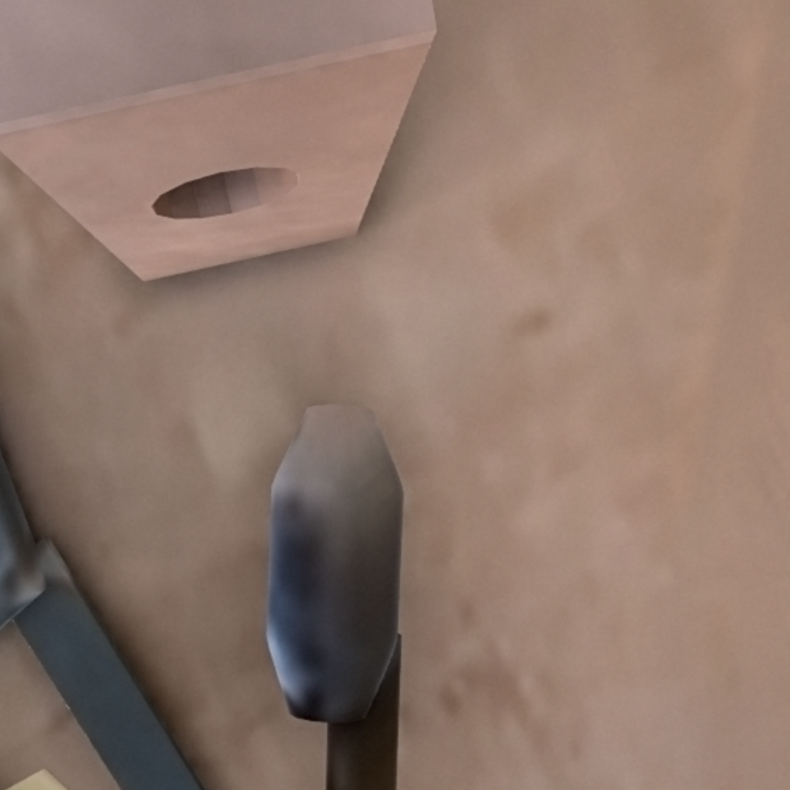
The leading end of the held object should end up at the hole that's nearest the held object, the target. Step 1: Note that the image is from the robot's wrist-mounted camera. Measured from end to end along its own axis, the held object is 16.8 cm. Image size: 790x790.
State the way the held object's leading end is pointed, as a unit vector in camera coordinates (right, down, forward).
[0.03, -1.00, -0.04]

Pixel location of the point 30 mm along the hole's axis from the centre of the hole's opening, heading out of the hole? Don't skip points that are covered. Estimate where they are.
(279, 422)

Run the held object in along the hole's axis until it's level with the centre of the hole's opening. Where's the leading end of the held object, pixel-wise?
(289, 172)

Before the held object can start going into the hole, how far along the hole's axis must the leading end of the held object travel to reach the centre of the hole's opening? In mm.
30.1 mm

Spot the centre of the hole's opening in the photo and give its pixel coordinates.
(226, 194)

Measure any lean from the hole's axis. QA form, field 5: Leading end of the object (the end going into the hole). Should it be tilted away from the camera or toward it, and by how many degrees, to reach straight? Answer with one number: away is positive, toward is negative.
-10°

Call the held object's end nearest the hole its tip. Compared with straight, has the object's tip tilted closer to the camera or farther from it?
Farther from the camera.

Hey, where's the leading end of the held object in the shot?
(340, 410)

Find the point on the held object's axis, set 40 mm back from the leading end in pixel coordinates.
(332, 704)

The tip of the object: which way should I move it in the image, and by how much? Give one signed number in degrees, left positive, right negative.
14°

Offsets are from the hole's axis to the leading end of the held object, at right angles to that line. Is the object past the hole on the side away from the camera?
No

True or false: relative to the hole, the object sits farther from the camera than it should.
False

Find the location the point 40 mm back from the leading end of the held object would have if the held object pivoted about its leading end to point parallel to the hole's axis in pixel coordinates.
(398, 684)

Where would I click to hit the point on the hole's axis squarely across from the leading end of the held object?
(279, 423)
